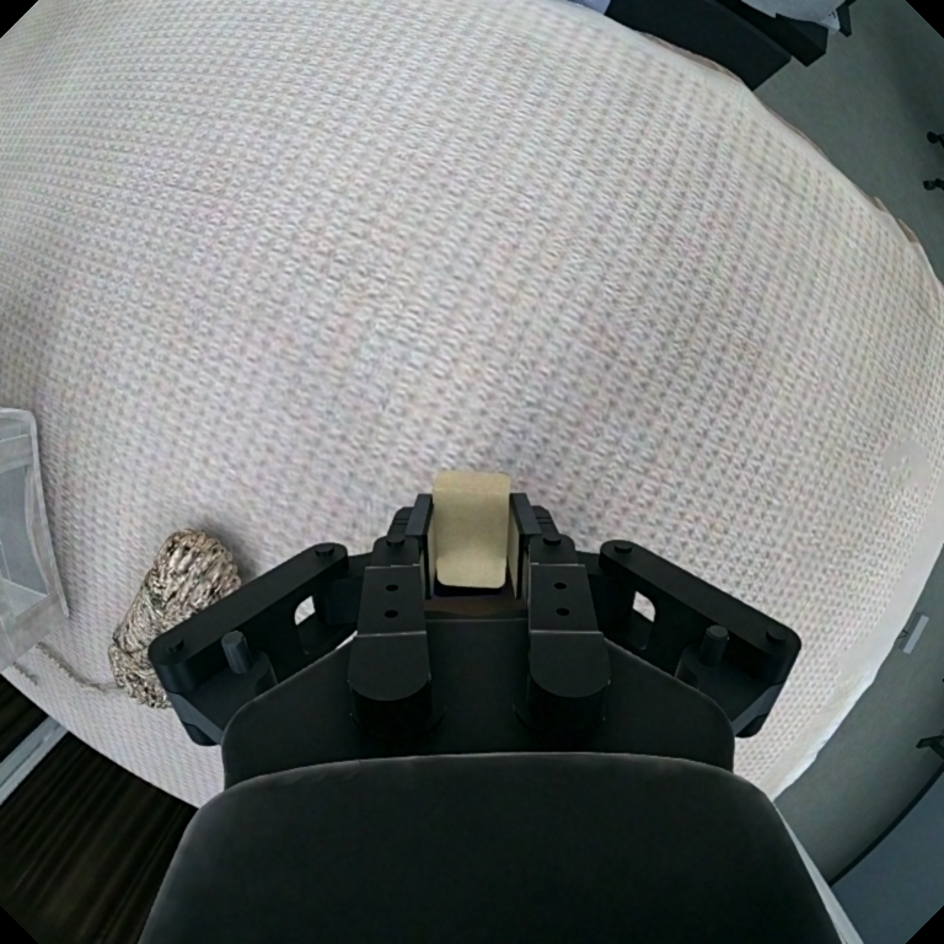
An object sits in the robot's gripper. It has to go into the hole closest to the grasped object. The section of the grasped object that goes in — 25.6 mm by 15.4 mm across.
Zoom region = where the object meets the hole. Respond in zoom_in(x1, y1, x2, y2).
zoom_in(350, 420, 550, 620)
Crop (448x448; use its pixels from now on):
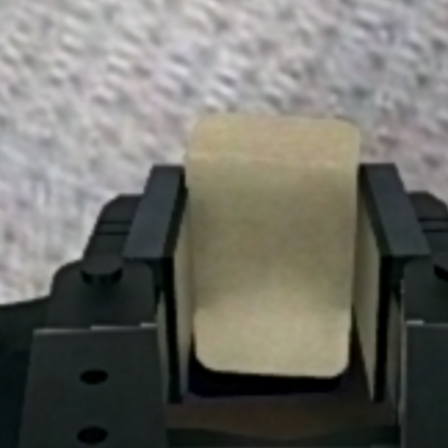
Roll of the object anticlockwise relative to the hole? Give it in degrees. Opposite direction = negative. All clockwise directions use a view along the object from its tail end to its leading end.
-8
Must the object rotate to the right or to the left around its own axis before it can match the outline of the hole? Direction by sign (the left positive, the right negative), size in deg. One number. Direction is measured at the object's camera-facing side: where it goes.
-8
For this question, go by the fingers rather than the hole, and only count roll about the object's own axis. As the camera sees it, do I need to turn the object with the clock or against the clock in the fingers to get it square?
against
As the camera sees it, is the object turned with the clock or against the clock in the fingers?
with
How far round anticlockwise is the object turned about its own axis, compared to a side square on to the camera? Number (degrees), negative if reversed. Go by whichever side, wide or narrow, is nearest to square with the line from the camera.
-6
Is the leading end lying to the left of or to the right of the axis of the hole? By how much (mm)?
right, 1.7 mm
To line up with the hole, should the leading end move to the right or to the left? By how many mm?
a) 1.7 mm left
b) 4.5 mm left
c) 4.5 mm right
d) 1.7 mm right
a
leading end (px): (273, 347)
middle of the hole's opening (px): (263, 358)
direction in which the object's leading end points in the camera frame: [0.00, 0.87, 0.49]
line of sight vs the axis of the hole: 45 degrees
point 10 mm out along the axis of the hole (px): (262, 315)
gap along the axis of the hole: 2.4 mm
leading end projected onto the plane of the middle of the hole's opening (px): (273, 357)
